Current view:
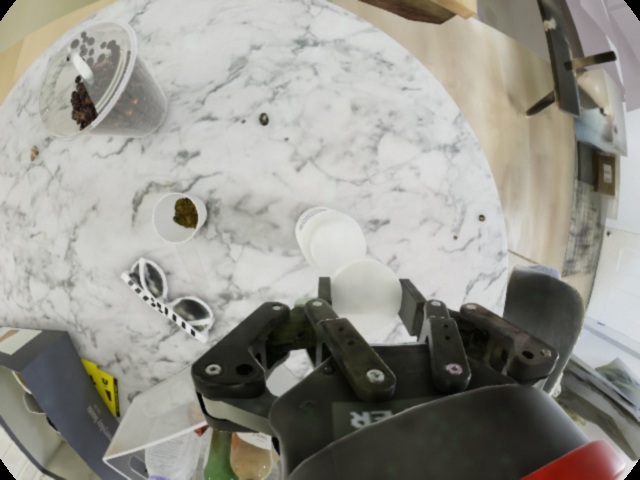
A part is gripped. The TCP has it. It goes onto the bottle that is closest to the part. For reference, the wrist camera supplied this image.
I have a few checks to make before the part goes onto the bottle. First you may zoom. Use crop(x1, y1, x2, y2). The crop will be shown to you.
crop(270, 170, 430, 330)
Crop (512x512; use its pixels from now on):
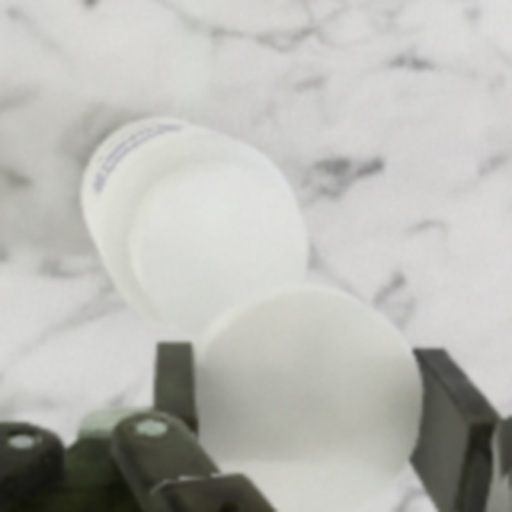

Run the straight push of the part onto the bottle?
Not yet. Swing the part's rear end 9° right and 9° down in the image, pivoting on its leading end. Move the part 6.5 mm left and 21.7 mm up in the image. Then guide it straight on.

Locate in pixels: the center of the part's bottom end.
(296, 397)

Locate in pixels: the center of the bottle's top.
(226, 257)

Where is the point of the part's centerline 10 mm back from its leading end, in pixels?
(304, 410)

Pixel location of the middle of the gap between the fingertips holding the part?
(295, 387)

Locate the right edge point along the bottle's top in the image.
(309, 253)

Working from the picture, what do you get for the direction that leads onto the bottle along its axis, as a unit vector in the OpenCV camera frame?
[-0.17, -0.19, 0.97]

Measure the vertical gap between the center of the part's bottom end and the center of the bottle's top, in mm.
34.1 mm

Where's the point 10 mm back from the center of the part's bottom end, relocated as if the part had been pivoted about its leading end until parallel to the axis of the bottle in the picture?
(312, 416)

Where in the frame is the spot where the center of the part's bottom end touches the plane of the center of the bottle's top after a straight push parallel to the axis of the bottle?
(250, 343)
